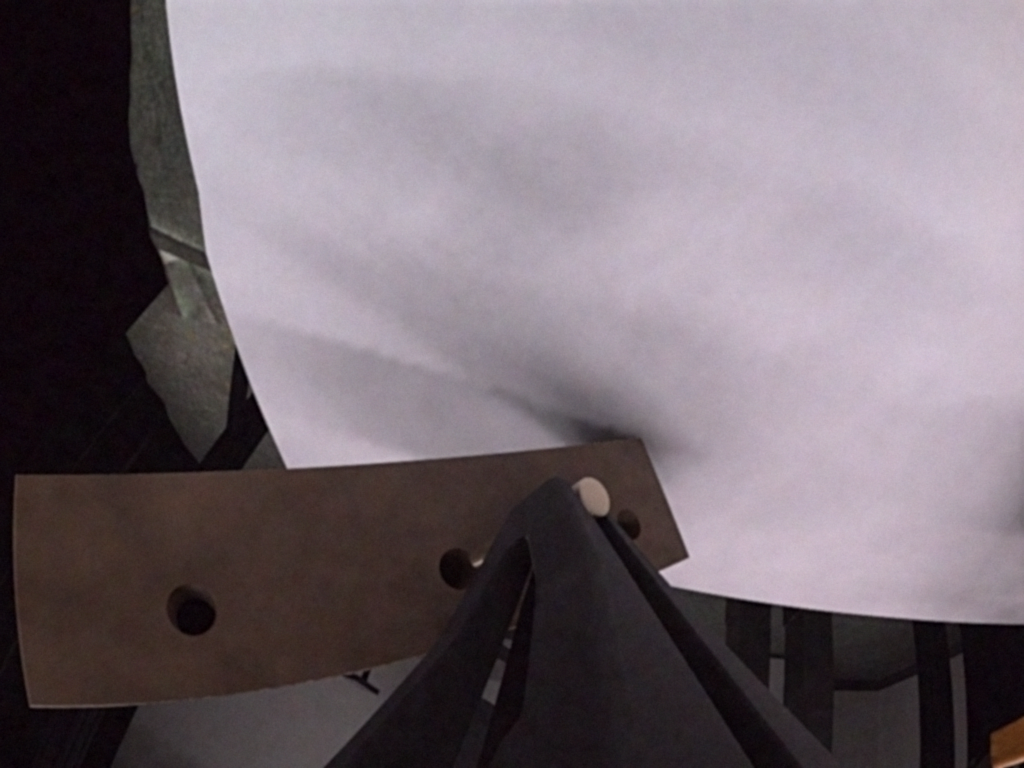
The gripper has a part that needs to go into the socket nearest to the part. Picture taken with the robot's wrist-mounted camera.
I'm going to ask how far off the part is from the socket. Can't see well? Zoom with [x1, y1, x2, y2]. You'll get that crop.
[400, 520, 500, 620]
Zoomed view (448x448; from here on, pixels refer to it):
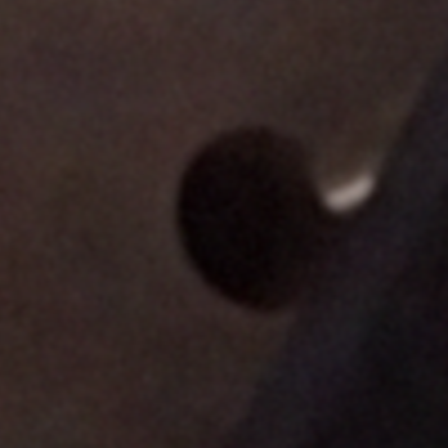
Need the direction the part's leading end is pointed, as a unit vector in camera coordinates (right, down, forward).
[-0.59, 0.53, 0.61]
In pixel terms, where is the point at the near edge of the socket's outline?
(185, 257)
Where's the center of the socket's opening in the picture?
(263, 219)
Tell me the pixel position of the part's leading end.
(348, 172)
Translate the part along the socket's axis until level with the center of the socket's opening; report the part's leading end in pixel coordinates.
(268, 212)
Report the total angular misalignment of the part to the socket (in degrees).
6°
